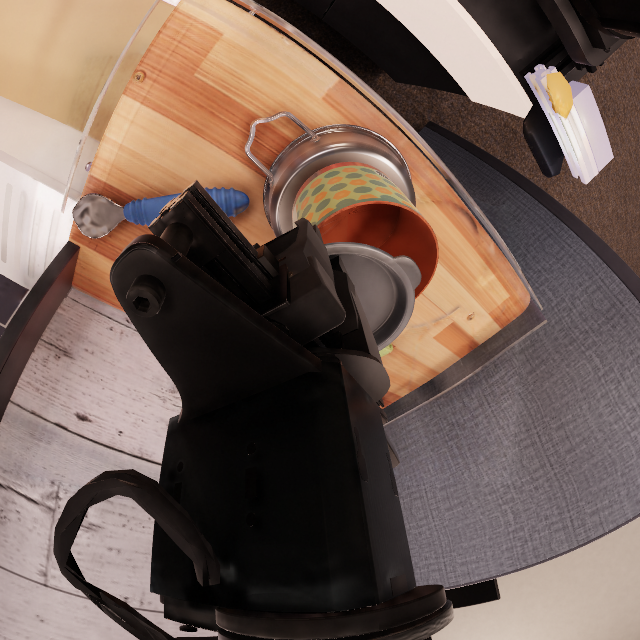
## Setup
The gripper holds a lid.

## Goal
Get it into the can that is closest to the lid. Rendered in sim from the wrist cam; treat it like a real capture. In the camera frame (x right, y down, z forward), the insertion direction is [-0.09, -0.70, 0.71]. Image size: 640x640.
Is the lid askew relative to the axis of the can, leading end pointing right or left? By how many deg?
left, 1 degree
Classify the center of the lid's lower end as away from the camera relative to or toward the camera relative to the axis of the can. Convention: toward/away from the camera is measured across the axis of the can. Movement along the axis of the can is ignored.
away
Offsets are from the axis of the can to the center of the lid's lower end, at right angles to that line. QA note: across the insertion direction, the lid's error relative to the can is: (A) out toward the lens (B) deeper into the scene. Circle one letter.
B
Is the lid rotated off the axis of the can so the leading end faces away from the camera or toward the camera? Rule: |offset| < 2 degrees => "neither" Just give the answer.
neither
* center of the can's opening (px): (371, 268)
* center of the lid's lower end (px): (335, 304)
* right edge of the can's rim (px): (437, 250)
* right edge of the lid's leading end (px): (396, 286)
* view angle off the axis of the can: 38 degrees
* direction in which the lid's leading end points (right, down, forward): [-0.10, -0.68, 0.72]
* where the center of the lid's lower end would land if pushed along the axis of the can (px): (332, 289)
